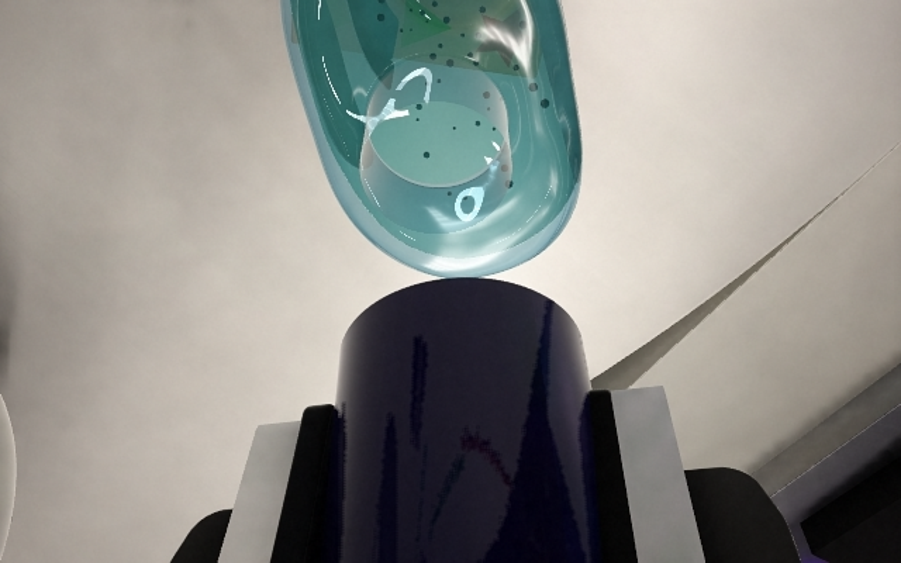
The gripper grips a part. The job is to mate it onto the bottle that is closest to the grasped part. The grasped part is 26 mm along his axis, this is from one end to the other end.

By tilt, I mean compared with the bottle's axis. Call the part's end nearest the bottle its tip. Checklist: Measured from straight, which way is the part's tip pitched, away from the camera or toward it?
The tip is pitched 9.1° toward the camera.
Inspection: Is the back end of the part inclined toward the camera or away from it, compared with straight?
The back end is inclined 9.1° away from the camera.
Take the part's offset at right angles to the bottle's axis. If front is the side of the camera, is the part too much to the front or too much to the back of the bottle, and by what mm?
Too much to the back, 11 mm.
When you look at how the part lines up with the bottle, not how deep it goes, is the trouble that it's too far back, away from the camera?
Yes
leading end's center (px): (461, 357)
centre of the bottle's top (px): (433, 124)
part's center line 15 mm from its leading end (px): (468, 505)
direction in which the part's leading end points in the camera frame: [-0.03, -0.73, 0.68]
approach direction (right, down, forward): [-0.01, -0.61, 0.79]
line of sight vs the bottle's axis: 27.4°
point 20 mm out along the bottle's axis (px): (431, 229)
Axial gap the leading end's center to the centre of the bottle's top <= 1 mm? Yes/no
no
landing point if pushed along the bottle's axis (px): (457, 209)
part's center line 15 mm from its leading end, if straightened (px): (465, 488)
